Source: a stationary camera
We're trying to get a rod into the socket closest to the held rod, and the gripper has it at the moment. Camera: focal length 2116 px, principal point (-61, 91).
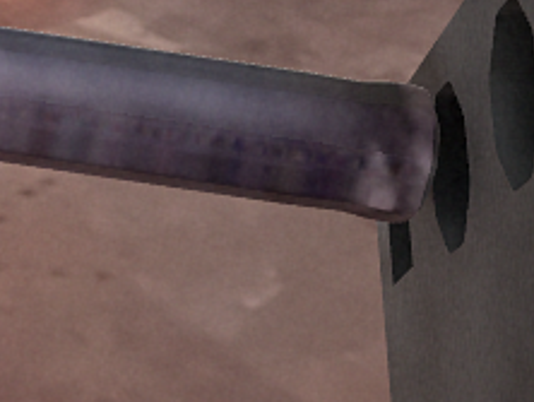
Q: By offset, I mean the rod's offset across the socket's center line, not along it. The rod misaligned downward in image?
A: No

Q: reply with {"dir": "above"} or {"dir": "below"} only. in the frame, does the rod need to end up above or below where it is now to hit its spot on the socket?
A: {"dir": "below"}

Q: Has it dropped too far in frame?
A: No

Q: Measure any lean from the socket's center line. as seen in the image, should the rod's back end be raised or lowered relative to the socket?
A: it should be lowered.

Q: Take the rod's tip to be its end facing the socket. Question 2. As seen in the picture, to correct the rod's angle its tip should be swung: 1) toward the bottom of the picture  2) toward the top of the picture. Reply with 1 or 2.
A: 2

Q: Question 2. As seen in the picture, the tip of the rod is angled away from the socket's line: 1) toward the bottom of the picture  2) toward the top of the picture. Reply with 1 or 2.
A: 1

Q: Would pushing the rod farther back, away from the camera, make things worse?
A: No

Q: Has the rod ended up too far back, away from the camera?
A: No

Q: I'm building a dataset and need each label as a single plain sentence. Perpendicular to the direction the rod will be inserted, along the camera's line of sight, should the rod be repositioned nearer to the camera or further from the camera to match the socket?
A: It should be repositioned further from the camera.
